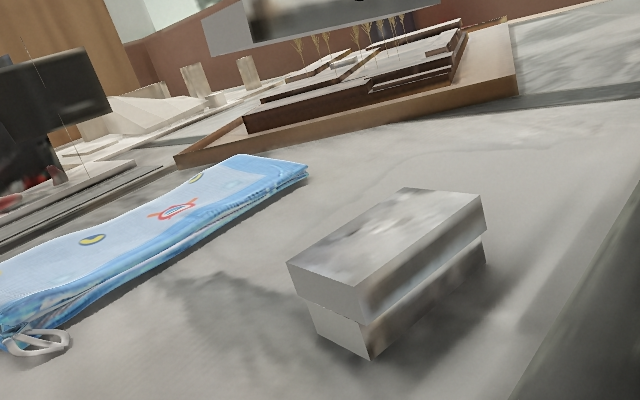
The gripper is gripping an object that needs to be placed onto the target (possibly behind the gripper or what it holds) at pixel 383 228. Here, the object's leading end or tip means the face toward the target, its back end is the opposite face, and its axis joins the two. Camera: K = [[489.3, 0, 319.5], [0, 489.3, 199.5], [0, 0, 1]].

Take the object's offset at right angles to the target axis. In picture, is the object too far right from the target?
Yes

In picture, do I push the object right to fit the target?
No

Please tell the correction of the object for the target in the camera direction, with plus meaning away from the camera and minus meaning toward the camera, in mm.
+17.0 mm

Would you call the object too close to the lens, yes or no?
Yes

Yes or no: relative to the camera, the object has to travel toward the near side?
No

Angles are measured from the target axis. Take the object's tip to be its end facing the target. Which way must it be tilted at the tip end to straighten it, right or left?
right

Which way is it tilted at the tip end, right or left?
left

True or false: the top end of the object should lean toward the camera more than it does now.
True

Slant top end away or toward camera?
toward

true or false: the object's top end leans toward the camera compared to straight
false
